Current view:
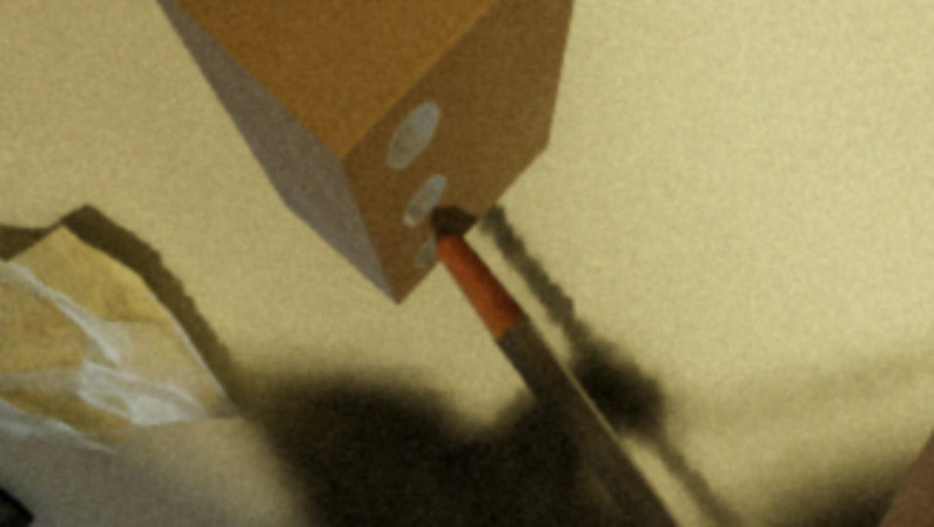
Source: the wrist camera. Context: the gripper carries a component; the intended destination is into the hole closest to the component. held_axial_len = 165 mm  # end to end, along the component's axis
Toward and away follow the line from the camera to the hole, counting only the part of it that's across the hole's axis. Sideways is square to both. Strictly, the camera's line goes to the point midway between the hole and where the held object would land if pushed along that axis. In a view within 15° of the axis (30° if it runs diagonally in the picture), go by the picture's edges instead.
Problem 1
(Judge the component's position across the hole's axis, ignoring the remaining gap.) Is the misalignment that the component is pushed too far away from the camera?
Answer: No
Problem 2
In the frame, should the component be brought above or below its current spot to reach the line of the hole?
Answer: Above
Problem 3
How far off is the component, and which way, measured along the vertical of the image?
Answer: 1.7 mm toward the bottom
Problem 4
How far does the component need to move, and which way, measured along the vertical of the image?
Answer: 1.7 mm toward the top
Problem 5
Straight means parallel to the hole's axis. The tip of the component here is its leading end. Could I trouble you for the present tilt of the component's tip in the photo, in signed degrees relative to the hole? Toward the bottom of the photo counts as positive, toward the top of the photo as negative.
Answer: -11°
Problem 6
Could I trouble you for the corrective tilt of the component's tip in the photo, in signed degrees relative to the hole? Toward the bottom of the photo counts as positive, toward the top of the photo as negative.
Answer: +11°
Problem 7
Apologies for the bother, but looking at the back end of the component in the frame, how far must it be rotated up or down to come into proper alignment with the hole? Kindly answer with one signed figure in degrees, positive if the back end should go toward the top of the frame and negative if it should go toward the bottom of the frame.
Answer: +11°
